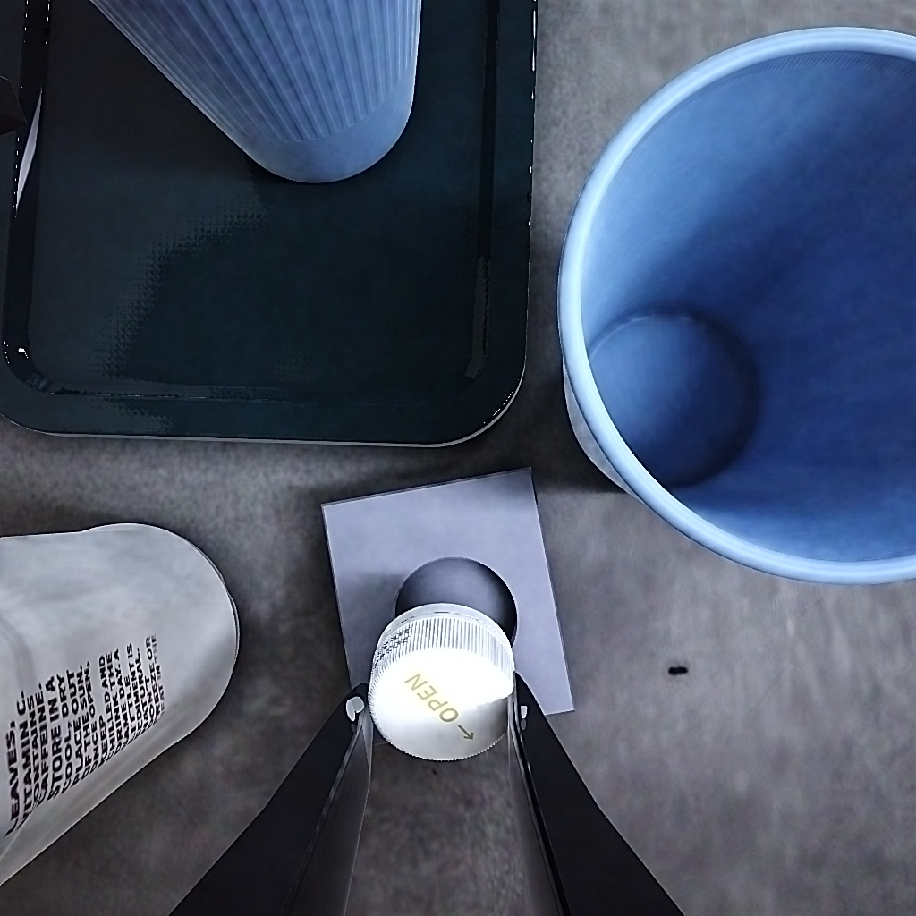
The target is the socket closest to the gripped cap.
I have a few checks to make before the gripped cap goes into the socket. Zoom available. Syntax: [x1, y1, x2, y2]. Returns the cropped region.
[250, 510, 560, 820]
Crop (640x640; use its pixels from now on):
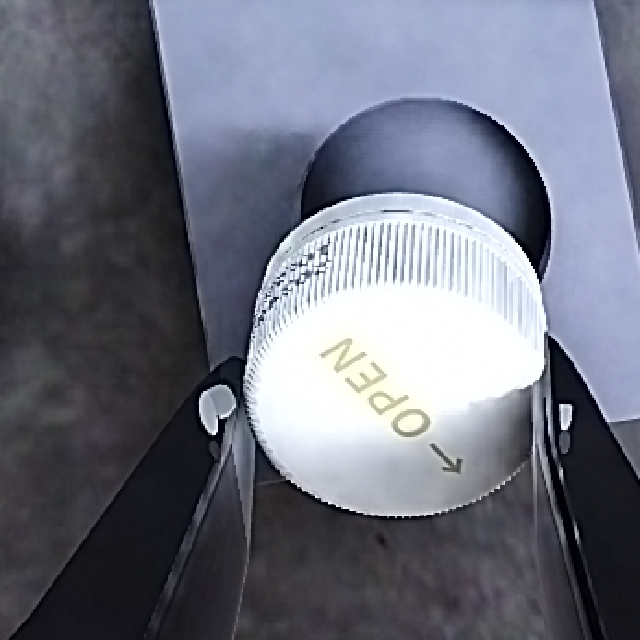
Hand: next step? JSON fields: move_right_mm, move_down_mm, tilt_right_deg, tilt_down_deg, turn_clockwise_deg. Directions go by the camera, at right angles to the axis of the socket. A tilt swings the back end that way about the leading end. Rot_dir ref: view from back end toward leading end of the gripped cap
{"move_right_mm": 1.3, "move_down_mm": -4.7, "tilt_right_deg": 0, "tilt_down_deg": -28, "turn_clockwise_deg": 0}
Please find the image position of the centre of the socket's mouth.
(421, 228)
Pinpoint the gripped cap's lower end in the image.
(401, 307)
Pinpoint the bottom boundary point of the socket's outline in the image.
(421, 361)
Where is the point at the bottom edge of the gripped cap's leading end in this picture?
(404, 414)
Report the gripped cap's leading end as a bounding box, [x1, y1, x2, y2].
[261, 191, 541, 413]
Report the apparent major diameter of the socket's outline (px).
264
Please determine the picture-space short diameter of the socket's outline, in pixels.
259
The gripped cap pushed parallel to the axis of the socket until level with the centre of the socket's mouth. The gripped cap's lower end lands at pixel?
(410, 267)
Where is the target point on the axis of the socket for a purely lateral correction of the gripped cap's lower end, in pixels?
(413, 262)
